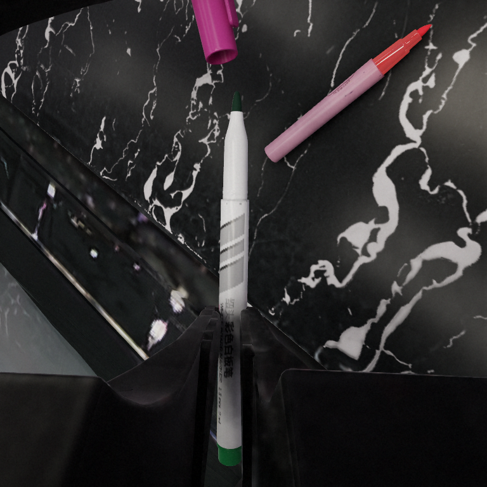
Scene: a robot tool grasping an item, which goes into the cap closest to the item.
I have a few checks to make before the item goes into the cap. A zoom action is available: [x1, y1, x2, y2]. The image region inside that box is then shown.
[160, 30, 310, 180]
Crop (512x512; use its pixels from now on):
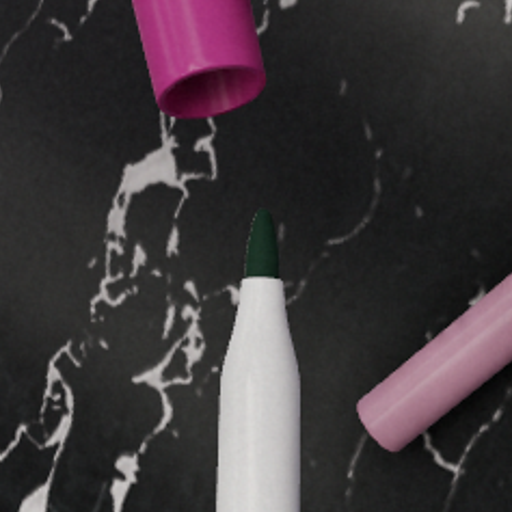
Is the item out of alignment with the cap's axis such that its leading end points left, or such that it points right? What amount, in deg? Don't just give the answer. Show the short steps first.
Leading end at [263, 208]
20 mm back along its center line: [259, 416]
If it were straight, that would be at [309, 407]
The difference has a component of 50.7 px left
At about 10.08 px/mm, that's 50.7 / 10.08 = 5.0 mm
Its tail end leans asin(5.0 / 20) = 14° that way, so its leading end points right
Final answer: 14° right
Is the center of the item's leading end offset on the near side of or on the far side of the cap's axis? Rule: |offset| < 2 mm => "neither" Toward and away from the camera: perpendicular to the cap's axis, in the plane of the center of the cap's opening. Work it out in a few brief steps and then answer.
Leading end at [263, 208], cap at [212, 93]
Gap along the axis ≈ 10.9 mm
Pushed straight in, it lands at [238, 98]
Its miss has a component of 12.0 px to the far side
Scale that way ≈ 4.5 px/mm
Offset = 12.0 / 4.5 = 2.7 mm
Final answer: Far side
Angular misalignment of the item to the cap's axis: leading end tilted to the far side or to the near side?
Near side
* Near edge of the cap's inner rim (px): [206, 71]
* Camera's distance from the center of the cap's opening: 14.6 cm
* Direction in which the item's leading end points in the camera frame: [0.02, -0.99, -0.16]
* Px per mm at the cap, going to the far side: 4.6
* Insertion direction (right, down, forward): [-0.22, -0.97, -0.02]
